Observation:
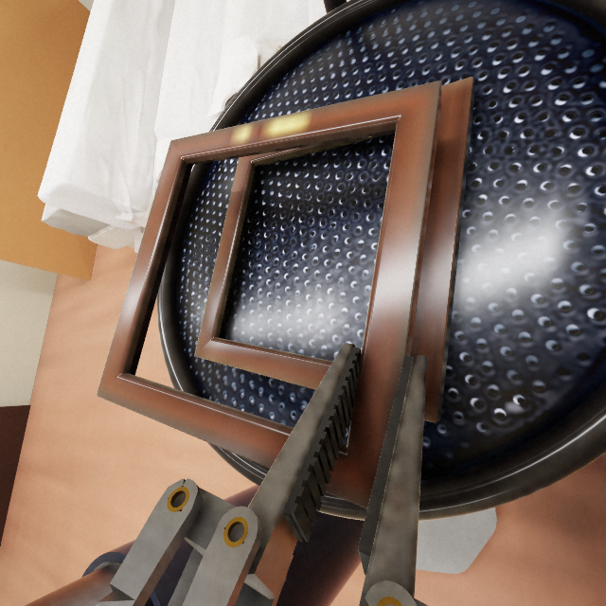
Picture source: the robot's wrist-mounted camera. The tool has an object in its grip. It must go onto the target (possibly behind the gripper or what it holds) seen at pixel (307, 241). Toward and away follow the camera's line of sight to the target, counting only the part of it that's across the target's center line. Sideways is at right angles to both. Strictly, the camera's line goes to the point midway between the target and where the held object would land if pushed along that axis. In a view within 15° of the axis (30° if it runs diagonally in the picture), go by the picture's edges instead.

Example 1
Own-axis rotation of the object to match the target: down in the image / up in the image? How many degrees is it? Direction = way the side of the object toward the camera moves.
0°

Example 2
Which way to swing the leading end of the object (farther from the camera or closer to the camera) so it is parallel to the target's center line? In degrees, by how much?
6° closer

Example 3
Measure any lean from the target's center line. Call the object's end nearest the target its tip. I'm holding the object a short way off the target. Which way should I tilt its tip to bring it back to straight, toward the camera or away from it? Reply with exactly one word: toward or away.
toward

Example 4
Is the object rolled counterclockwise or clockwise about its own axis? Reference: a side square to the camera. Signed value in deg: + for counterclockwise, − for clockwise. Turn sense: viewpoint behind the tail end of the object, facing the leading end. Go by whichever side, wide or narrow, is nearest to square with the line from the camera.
21

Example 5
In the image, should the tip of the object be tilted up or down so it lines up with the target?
up

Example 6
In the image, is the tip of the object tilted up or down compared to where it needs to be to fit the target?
down
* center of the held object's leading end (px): [255, 272]
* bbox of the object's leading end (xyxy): [118, 105, 441, 502]
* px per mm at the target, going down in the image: 1.5
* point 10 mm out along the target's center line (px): [299, 235]
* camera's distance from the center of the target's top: 19.8 cm
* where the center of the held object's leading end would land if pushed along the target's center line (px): [287, 286]
